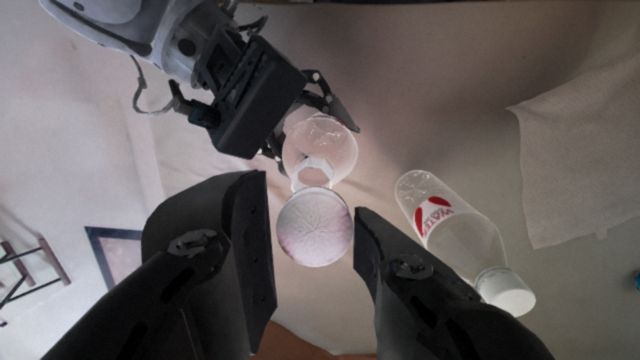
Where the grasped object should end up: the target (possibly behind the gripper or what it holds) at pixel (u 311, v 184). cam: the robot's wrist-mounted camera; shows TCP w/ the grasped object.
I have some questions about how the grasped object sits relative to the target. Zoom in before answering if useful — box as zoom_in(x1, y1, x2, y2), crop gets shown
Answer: zoom_in(230, 120, 380, 270)
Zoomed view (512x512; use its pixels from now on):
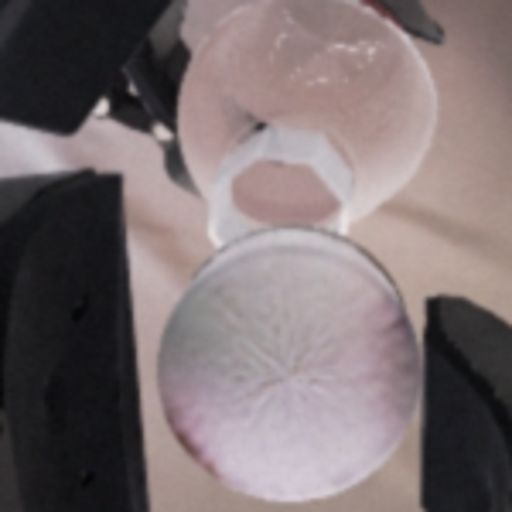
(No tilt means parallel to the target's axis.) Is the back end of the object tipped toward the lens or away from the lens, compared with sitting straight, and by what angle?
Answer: Toward the lens, 17°
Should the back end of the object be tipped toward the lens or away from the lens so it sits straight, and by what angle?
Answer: Away from the lens, 17°
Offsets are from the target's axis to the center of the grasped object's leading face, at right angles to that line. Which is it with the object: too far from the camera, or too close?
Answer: Too far from the camera, 3 mm.
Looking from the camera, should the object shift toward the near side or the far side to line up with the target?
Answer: Near side
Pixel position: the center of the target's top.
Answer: [278, 221]
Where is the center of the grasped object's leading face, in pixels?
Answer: [292, 340]
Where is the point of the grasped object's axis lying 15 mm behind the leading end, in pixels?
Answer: [288, 371]
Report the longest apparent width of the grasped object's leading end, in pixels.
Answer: 234 px
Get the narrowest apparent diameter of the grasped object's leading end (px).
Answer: 228 px
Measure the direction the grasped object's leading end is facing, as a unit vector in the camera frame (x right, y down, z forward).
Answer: [0.01, -0.08, 1.00]
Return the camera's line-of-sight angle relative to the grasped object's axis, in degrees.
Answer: 15 degrees
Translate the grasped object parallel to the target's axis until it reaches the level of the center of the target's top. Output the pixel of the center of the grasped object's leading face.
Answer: [309, 242]
